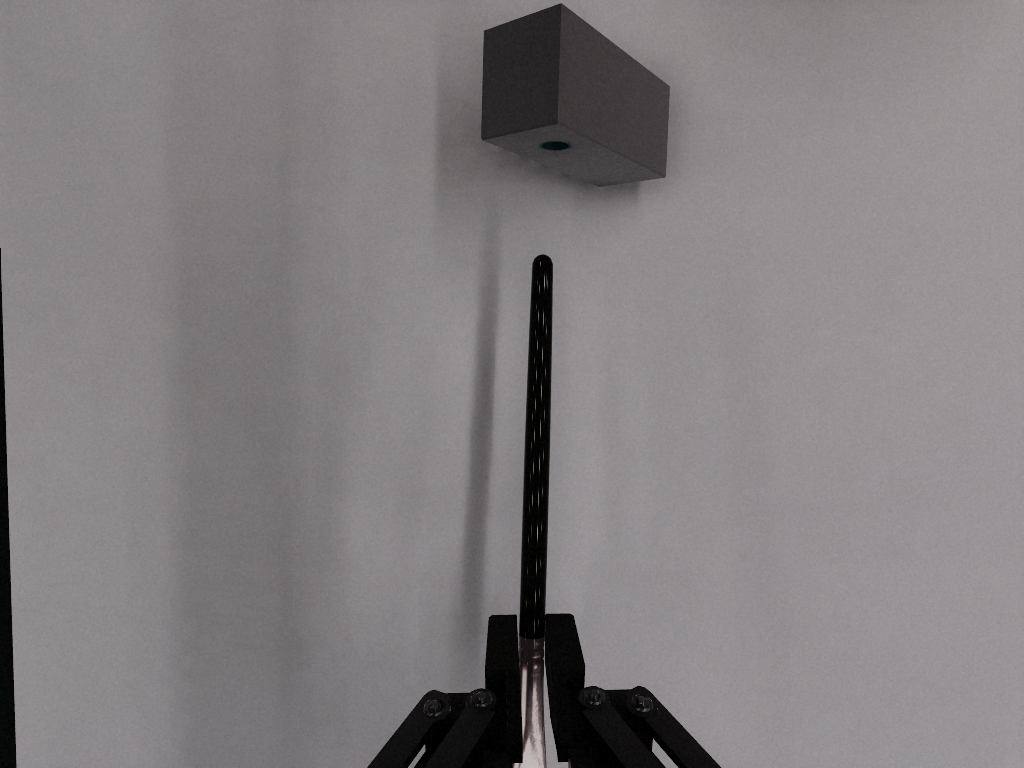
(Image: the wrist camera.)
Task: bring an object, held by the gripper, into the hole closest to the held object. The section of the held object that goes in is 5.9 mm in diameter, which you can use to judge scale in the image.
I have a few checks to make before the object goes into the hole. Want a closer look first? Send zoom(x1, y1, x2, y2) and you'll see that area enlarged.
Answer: zoom(440, 100, 690, 350)
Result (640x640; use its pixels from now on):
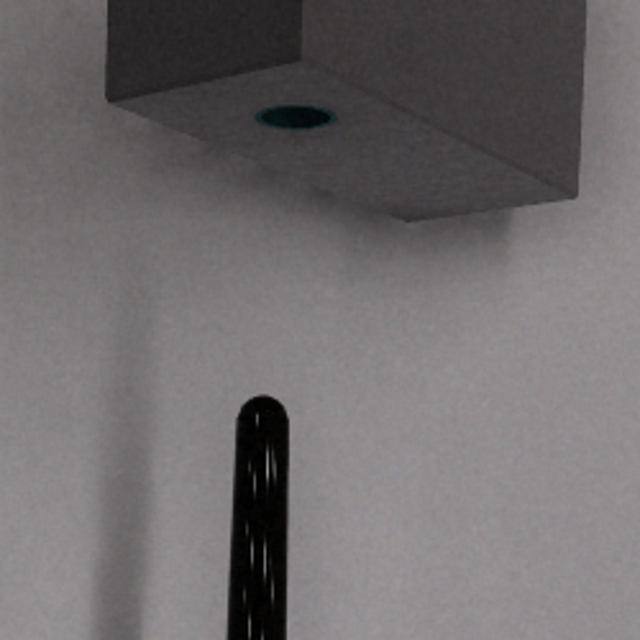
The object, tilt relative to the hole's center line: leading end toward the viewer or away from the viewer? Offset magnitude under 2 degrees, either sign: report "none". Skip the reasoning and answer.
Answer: away
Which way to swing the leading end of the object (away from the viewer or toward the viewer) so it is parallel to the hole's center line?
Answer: toward
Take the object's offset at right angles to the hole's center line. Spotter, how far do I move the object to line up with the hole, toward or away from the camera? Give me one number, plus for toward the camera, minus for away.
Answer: +2.4 mm
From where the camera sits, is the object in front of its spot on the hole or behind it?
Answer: behind
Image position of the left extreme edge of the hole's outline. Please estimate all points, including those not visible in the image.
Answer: (260, 117)
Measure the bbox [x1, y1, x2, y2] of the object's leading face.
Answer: [240, 390, 286, 401]
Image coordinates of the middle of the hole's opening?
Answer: (295, 117)
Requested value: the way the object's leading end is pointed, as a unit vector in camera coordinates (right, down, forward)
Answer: [0.03, -1.00, 0.04]
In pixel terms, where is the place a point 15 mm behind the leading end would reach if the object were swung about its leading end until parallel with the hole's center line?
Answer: (258, 540)
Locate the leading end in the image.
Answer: (263, 396)
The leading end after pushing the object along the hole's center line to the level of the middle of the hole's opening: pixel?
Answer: (272, 124)
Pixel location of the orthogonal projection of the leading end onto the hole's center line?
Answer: (286, 393)
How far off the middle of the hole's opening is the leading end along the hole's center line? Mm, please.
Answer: 27.8 mm
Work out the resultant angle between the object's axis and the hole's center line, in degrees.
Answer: 6
